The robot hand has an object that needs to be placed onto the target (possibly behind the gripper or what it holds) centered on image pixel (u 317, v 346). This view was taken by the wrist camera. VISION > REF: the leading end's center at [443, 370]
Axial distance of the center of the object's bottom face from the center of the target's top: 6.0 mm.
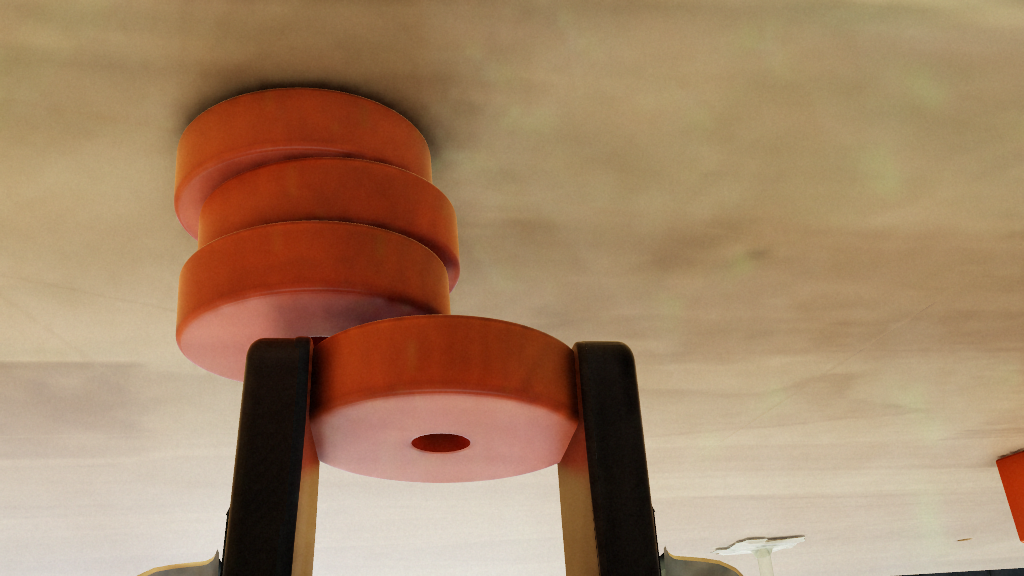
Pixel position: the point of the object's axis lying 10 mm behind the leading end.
[443, 443]

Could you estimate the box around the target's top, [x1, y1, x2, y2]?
[174, 289, 453, 390]

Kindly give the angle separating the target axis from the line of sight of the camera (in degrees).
68

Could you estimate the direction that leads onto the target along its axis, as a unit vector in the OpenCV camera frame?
[-0.09, -0.91, 0.41]

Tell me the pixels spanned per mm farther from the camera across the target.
2.7

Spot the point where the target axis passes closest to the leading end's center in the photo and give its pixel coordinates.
[317, 387]

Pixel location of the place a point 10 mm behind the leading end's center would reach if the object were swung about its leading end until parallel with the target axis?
[448, 443]

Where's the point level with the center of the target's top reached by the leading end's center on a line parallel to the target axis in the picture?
[441, 328]

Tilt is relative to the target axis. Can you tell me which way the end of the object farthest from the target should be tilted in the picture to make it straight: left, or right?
Right

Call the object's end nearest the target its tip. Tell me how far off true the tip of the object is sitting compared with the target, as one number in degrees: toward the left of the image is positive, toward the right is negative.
-4°

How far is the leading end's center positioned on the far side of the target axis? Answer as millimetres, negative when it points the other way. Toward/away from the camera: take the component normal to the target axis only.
-5

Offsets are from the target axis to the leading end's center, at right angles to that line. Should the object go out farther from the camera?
Yes

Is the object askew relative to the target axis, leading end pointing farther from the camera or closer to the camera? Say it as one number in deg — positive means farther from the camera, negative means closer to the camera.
2

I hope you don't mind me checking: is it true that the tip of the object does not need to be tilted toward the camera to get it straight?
No
